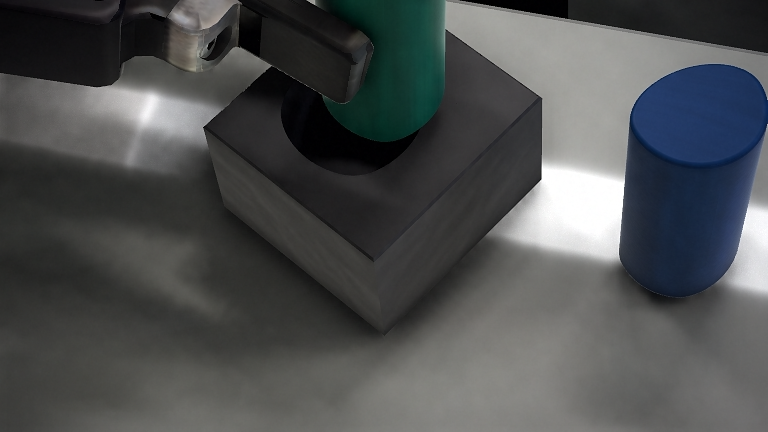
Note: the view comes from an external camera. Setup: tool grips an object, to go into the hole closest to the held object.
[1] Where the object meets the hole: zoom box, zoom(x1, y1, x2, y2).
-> zoom(220, 0, 550, 330)
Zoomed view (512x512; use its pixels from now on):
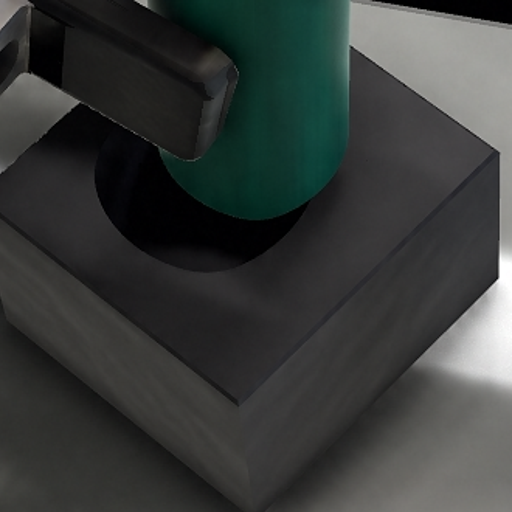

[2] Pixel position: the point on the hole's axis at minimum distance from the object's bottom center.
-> (204, 152)

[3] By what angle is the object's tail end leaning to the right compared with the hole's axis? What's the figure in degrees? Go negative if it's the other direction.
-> 3

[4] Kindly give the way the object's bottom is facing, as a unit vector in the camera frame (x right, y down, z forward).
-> [0.02, 0.55, 0.83]

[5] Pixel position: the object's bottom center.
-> (253, 144)

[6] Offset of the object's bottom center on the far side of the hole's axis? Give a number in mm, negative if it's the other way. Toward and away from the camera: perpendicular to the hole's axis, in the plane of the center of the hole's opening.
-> 0.3

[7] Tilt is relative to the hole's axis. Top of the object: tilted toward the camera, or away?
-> Away

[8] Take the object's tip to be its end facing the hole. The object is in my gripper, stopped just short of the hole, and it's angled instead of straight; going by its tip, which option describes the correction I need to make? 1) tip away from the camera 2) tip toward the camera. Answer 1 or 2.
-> 1

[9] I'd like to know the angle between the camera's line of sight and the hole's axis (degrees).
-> 33 deg

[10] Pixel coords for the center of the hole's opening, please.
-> (207, 174)
